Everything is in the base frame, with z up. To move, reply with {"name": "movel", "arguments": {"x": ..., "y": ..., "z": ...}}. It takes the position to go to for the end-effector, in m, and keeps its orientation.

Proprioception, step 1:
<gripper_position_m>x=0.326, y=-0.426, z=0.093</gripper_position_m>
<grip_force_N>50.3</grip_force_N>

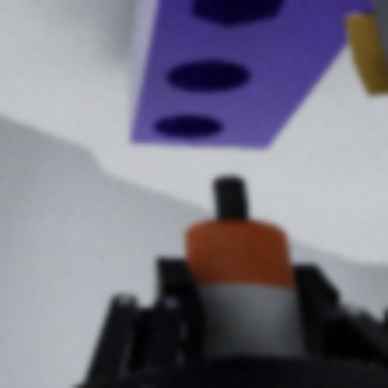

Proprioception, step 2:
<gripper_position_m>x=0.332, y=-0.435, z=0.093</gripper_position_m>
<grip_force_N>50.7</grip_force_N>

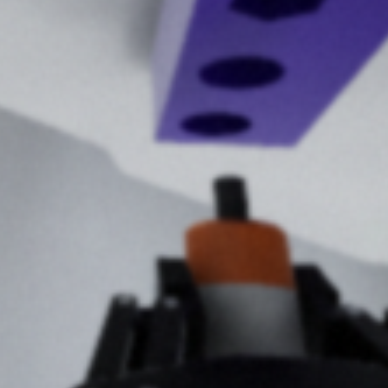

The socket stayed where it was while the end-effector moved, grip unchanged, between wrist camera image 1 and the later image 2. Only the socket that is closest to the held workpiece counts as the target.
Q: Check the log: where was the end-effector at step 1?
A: x=0.326, y=-0.426, z=0.093

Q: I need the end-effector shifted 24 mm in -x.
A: {"name": "movel", "arguments": {"x": 0.308, "y": -0.435, "z": 0.093}}
